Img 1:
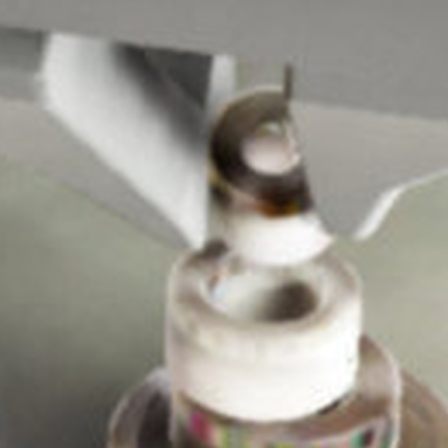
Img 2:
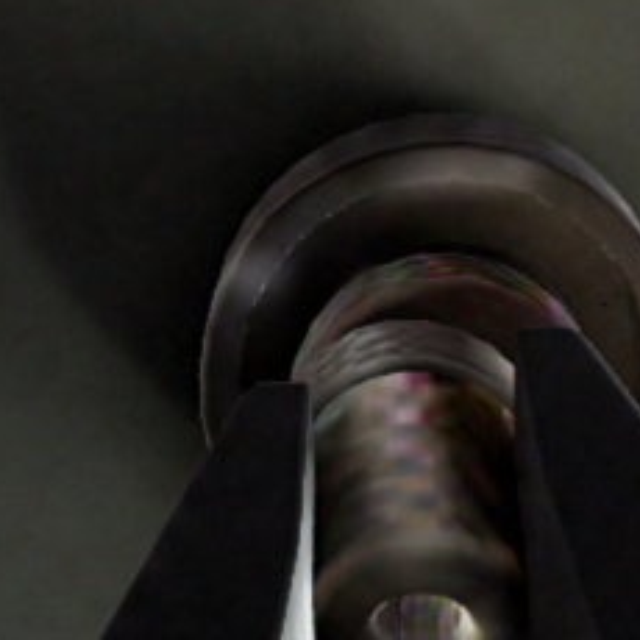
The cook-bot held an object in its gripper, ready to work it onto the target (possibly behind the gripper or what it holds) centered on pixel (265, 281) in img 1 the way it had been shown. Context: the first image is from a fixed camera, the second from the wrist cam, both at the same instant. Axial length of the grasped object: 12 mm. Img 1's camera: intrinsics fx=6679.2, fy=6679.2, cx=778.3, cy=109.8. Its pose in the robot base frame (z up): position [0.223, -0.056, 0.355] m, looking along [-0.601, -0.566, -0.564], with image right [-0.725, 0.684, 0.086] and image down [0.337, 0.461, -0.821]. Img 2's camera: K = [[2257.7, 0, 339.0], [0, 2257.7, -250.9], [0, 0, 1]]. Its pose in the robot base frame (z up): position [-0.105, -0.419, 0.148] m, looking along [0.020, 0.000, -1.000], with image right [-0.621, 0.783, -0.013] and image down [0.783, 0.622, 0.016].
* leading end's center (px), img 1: (278, 209)
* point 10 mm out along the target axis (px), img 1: (270, 182)
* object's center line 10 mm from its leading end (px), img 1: (275, 150)
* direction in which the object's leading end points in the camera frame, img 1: [-0.03, 0.49, 0.87]
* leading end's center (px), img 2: (413, 445)
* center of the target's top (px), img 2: (413, 509)
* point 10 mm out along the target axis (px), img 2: (417, 581)
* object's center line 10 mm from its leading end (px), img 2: (421, 598)
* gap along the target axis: 4 mm
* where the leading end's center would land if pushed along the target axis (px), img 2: (412, 420)
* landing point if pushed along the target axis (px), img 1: (276, 248)

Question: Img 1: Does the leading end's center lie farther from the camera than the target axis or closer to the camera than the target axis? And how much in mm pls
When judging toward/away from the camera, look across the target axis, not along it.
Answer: 5 mm farther

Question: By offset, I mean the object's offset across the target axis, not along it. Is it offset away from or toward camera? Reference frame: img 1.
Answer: Away

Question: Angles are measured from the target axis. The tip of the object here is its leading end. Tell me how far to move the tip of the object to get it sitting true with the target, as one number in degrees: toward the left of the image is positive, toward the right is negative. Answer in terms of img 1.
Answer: 3°

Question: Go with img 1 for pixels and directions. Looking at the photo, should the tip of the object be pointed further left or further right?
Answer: It should be pointed further left.

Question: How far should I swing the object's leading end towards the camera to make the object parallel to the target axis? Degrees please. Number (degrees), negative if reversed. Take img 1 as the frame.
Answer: 26

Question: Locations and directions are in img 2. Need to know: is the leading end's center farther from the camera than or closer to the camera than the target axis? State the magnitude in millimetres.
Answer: 5 mm closer

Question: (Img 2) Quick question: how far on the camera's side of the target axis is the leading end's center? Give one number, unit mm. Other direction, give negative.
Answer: 5
